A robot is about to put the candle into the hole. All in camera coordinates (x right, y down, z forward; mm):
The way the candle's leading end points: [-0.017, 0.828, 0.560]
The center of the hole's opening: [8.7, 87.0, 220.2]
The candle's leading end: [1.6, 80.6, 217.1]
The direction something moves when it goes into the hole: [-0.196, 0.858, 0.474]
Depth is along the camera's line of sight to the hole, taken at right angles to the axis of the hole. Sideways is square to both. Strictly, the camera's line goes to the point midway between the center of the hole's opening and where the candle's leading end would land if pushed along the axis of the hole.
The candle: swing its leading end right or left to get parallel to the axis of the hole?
Left

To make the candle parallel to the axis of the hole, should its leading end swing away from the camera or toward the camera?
Toward

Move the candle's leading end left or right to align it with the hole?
Right
